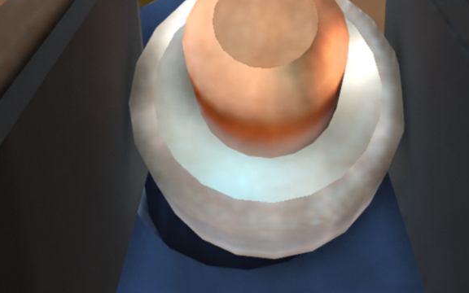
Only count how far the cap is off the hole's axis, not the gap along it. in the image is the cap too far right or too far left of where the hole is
too far right

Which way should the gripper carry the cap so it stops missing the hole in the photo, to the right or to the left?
It should carry it to the left.

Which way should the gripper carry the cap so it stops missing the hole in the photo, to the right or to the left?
It should carry it to the left.

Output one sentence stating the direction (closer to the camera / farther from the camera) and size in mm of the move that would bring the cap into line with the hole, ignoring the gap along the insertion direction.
Move it 3.0 mm farther from the camera.
